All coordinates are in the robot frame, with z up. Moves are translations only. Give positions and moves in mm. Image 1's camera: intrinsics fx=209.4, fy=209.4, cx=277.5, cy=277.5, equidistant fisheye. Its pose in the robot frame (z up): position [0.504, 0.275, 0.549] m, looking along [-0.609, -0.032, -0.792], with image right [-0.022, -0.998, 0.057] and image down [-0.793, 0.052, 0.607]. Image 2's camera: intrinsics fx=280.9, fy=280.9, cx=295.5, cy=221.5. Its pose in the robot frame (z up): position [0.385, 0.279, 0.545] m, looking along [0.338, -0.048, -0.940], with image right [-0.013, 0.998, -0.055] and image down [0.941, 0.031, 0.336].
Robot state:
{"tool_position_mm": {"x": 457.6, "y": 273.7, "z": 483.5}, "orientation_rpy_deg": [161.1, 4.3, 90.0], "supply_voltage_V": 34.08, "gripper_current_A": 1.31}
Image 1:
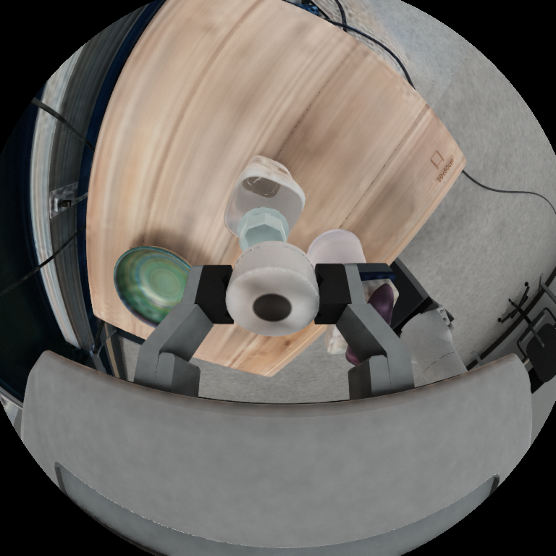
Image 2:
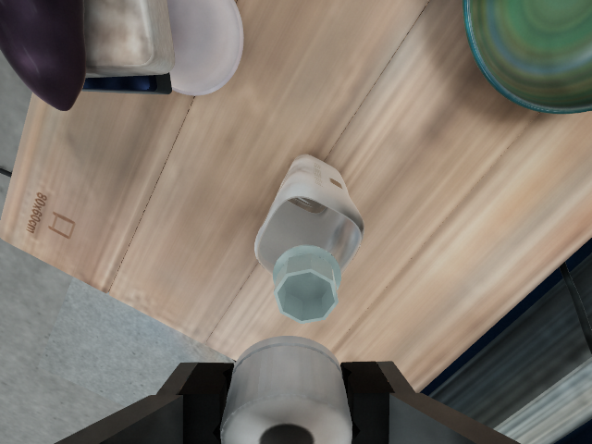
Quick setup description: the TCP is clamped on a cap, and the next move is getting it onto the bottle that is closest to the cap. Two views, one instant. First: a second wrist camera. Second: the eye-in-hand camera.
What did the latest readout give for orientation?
[161.1, 4.3, 90.0]
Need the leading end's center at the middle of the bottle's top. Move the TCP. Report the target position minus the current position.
{"x": -3.6, "y": 4.5, "z": -34.4}
